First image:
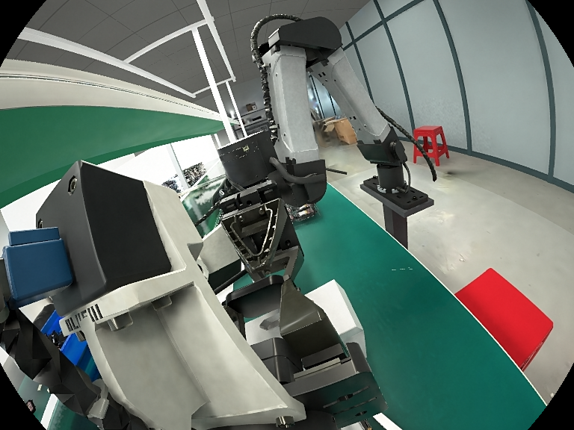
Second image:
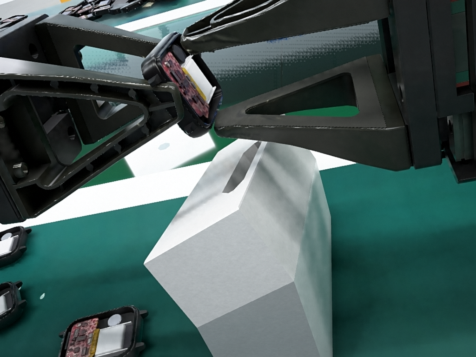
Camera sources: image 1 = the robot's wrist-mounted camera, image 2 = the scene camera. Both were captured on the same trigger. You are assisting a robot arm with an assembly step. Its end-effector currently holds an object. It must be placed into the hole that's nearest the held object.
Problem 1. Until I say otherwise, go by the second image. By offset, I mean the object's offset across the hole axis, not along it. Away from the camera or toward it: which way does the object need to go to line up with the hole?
away

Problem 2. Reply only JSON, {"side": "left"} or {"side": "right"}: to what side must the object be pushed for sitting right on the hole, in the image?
{"side": "left"}

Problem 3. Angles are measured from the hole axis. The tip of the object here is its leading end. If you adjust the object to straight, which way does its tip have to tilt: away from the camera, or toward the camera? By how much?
Toward the camera, 8.9 degrees
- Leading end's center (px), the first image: (272, 307)
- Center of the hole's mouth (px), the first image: (285, 315)
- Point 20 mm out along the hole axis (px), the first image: (274, 311)
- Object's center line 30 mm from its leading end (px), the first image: (254, 292)
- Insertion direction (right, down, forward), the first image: [0.47, 0.54, 0.70]
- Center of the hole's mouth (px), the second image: (243, 165)
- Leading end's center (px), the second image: (211, 118)
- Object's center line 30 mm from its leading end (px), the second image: (168, 60)
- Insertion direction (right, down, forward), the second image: [0.59, 0.78, 0.22]
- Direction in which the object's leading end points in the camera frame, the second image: [0.56, 0.74, 0.37]
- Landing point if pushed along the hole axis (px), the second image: (245, 165)
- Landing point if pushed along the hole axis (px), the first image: (287, 313)
